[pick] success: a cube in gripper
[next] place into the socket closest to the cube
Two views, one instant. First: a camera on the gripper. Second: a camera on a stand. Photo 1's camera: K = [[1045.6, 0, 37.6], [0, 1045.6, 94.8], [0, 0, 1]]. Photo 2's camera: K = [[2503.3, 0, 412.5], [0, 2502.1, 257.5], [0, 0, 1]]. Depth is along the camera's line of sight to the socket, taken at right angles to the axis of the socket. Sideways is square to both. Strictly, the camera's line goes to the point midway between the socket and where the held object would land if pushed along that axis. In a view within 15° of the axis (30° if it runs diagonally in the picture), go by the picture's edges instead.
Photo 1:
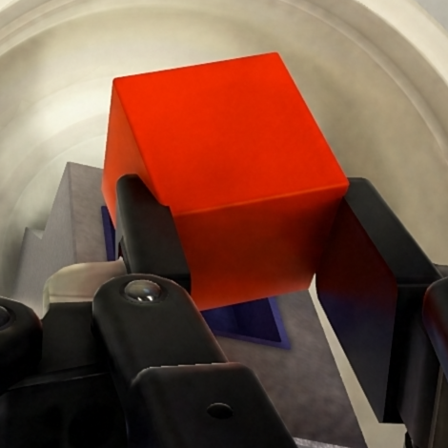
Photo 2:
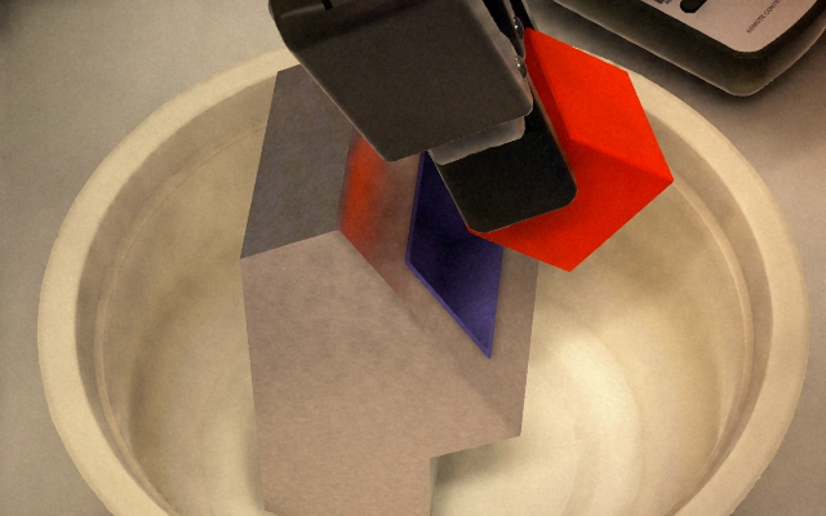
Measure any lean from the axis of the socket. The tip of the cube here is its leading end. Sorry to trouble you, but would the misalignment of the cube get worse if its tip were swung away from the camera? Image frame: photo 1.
Yes
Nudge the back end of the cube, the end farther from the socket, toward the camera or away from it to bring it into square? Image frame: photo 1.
Away from it
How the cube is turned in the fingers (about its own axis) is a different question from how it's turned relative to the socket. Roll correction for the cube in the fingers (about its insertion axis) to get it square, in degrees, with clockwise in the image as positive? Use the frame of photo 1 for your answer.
13°
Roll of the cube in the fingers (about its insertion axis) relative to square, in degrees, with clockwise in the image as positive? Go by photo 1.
-13°
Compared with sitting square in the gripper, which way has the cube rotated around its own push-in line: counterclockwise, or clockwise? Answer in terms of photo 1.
It has rotated counterclockwise, by 13 degrees.
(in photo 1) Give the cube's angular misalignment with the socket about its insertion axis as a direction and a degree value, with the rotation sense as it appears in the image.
anticlockwise 15 deg
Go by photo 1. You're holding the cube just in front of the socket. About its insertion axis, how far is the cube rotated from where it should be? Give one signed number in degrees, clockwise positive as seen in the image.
-15°
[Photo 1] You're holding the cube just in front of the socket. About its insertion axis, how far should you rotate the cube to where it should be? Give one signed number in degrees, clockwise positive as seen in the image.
+15°
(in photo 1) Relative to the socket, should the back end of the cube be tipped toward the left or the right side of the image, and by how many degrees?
Toward the right side, 7 degrees
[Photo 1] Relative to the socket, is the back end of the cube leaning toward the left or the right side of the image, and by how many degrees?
Toward the left side, 7 degrees
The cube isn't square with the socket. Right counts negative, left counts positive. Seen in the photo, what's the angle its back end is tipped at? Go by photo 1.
7°
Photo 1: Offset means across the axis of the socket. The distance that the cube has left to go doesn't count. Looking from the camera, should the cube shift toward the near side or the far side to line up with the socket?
Far side
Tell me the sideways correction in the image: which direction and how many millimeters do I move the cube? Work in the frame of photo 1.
Right, 0.7 mm
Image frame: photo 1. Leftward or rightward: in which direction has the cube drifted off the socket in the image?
Leftward
